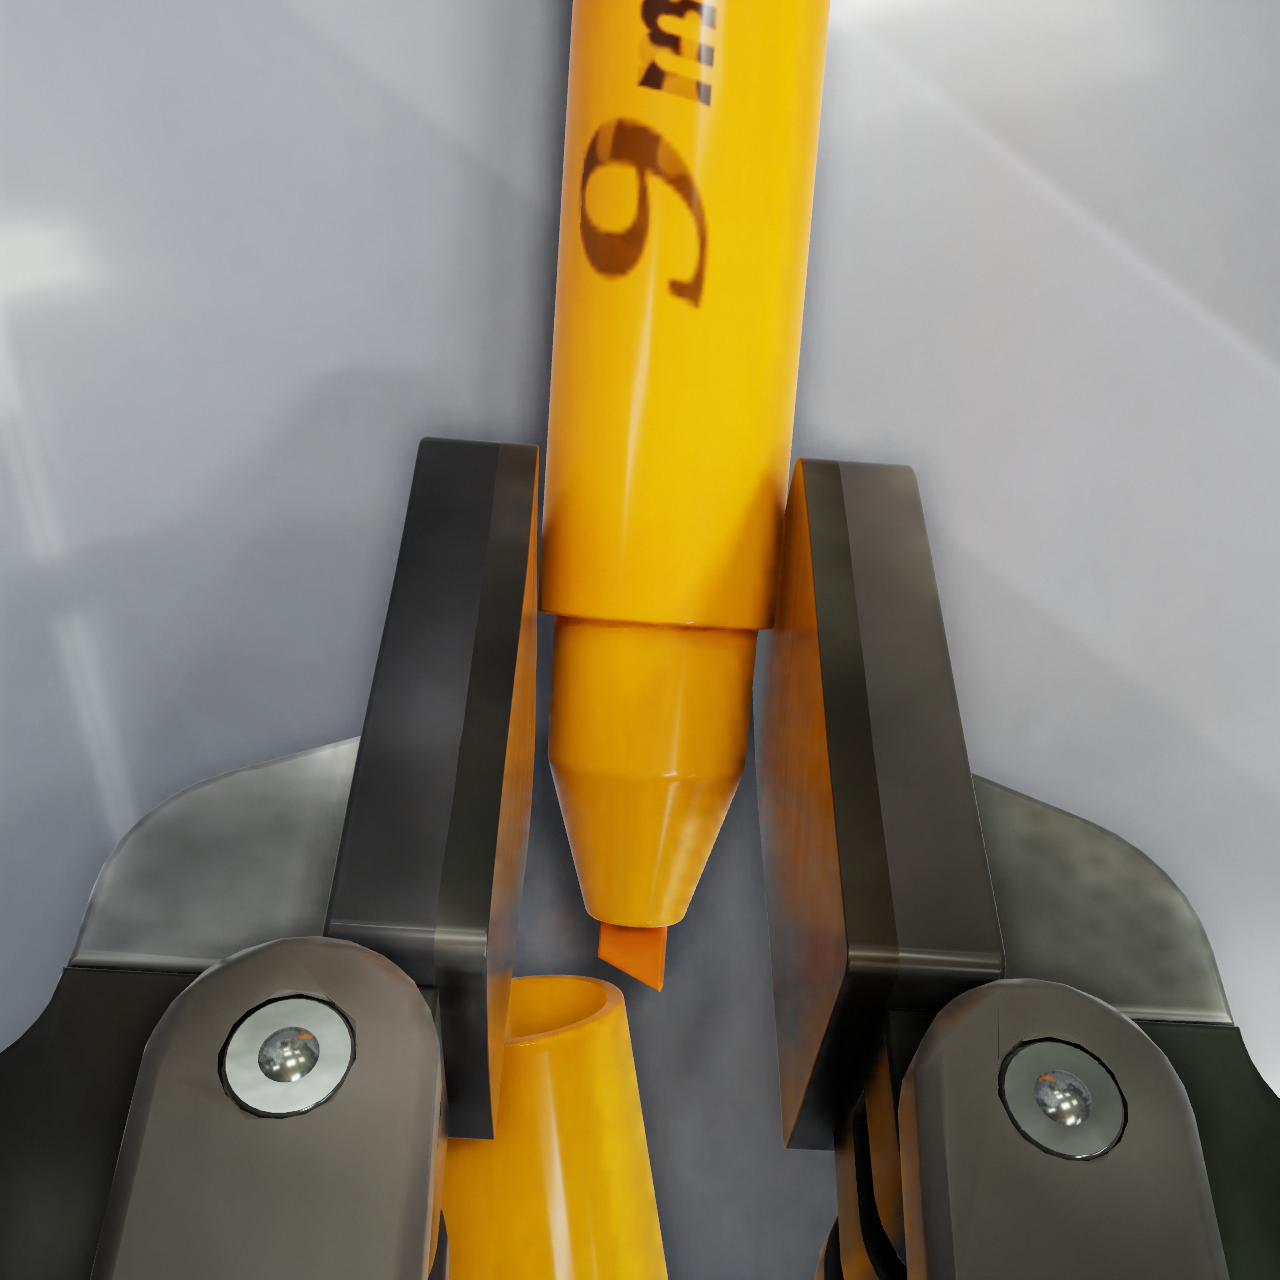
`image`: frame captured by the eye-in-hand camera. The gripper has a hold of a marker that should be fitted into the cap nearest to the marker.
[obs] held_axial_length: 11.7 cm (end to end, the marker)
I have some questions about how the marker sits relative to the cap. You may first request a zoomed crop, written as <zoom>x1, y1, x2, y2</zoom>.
<zoom>240, 360, 960, 1080</zoom>
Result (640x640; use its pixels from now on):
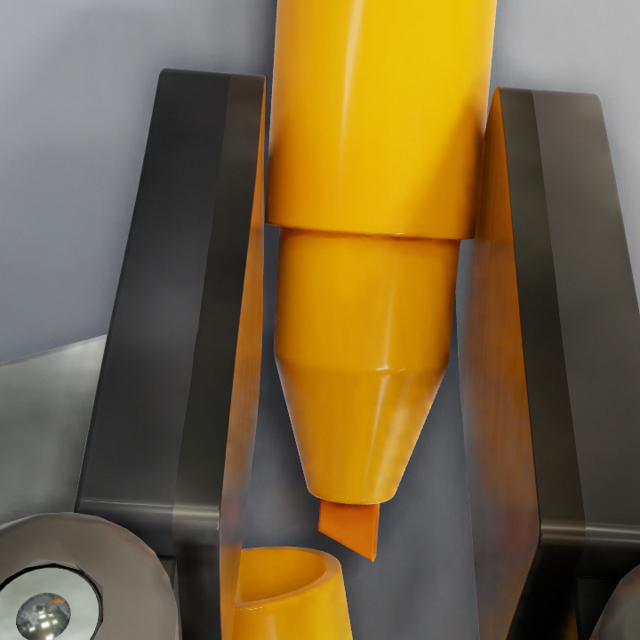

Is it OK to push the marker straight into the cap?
No. Tilt the marker's tail end 10° to the left, pivoting on its leading end. Move the marker 8.9 mm to the left and 3.5 mm away from the viewer. Then slide it straight in.
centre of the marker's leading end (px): (353,556)
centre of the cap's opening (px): (244,575)
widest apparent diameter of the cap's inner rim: 167 px
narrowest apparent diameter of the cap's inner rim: 50 px
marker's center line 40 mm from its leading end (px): (390,54)
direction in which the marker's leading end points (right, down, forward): [-0.07, 1.00, 0.05]
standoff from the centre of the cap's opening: 1.5 mm
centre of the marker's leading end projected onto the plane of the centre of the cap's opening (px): (355,574)
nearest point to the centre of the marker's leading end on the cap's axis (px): (242,558)
